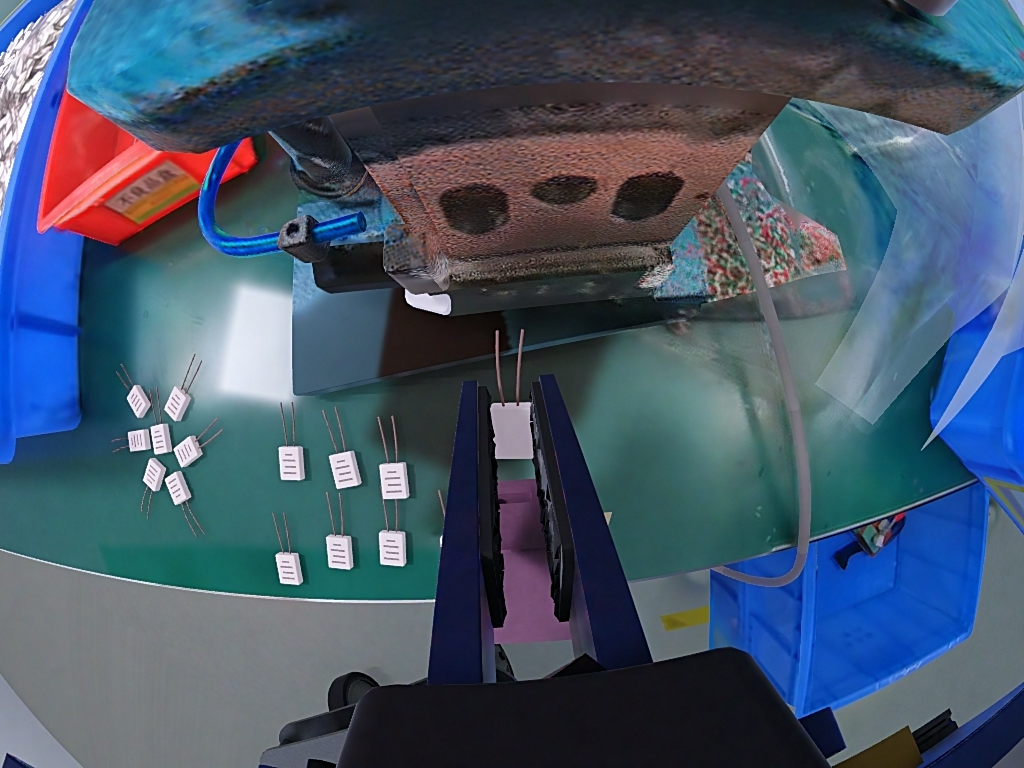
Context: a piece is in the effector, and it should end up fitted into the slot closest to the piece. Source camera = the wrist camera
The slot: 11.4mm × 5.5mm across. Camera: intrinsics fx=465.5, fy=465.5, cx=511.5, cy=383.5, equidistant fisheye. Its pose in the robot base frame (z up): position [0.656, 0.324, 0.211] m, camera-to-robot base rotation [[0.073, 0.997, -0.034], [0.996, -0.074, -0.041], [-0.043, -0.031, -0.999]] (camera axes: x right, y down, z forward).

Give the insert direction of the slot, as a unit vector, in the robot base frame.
[0.93, 0.00, -0.36]
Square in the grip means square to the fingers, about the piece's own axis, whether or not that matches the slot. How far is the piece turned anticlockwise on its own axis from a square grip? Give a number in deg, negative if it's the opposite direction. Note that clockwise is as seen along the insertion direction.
-9.7
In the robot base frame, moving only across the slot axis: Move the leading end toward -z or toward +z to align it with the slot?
-z
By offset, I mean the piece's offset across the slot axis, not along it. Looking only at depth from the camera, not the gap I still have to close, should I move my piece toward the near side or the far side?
Toward the far side.
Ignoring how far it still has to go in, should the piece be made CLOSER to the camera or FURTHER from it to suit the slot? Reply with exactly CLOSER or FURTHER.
FURTHER
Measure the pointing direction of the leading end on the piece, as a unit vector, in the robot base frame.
[0.92, -0.01, -0.38]
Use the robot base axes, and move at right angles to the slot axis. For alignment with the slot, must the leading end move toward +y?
No
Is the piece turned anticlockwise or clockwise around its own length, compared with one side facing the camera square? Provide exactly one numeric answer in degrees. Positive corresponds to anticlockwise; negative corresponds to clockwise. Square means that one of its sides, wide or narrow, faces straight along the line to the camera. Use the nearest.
-8.8
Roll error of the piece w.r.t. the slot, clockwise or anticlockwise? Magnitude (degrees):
Clockwise, 6.4°
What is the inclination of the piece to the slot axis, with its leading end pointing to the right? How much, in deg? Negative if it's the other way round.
-0.6
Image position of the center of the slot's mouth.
(512, 498)
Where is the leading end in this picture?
(514, 455)
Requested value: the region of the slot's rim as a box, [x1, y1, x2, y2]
[492, 491, 532, 504]
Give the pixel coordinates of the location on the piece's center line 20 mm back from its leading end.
(509, 385)
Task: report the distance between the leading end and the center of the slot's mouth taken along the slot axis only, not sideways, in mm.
16.6 mm
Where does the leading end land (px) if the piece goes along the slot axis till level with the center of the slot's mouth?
(519, 506)
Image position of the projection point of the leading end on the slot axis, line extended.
(507, 448)
